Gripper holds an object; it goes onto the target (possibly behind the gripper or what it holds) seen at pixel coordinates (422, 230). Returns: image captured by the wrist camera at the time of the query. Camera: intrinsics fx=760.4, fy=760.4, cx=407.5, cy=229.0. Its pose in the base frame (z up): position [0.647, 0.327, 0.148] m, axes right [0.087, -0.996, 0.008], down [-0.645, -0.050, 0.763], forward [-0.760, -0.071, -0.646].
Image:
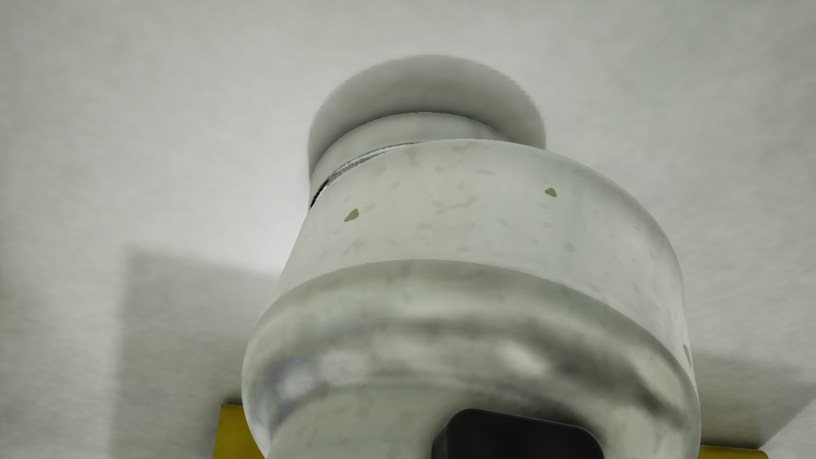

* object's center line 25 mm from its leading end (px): (467, 380)
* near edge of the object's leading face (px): (486, 133)
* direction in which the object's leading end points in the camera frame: [0.19, -0.69, 0.70]
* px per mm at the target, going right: 3.6
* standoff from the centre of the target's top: 40.9 mm
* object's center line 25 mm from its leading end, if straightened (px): (493, 388)
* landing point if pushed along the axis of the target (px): (471, 145)
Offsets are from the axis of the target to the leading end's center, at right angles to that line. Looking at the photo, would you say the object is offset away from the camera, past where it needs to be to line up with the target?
No
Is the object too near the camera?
Yes
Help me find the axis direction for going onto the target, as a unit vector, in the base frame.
[0.00, 0.00, -1.00]
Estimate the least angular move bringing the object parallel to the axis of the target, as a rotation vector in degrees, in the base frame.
[12, -4, 0]
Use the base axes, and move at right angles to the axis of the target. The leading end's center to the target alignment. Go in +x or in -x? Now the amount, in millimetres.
-x, 33.0 mm
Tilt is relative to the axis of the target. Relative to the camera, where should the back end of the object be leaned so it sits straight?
Away from the camera
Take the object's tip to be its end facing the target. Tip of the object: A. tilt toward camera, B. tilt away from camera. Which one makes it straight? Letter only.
A
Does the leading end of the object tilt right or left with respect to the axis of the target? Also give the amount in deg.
right, 11°
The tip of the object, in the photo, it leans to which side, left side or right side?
right
